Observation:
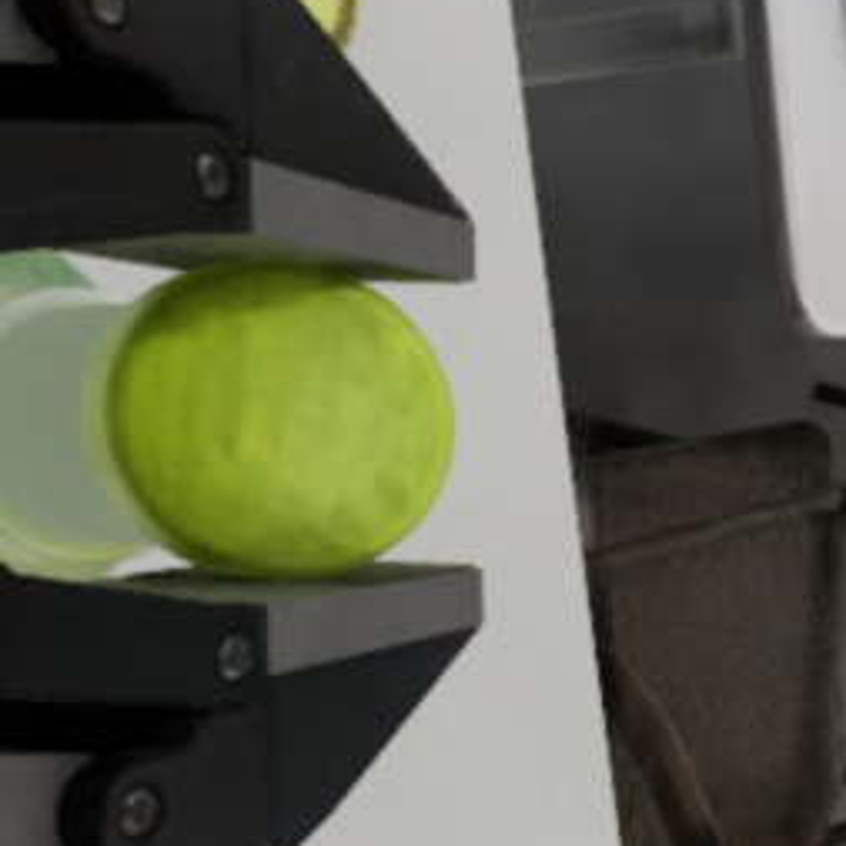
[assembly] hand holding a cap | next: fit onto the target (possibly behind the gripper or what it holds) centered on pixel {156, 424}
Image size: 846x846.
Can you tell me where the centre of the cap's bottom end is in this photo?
(264, 422)
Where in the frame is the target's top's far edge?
(263, 422)
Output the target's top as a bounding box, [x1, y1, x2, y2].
[31, 301, 260, 545]
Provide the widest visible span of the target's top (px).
248 px
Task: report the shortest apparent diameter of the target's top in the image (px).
223 px
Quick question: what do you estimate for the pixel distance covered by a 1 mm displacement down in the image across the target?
9.4
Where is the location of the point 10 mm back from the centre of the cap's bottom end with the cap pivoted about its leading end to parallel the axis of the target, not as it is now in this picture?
(339, 421)
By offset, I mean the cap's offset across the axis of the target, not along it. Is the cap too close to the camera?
Yes.
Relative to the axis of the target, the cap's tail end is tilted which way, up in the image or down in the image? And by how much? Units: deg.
up, 1 deg
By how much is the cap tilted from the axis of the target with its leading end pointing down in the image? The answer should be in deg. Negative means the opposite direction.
1
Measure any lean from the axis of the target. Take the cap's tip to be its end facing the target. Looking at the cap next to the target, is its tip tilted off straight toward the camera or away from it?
Its tip is tilted off away from the camera.
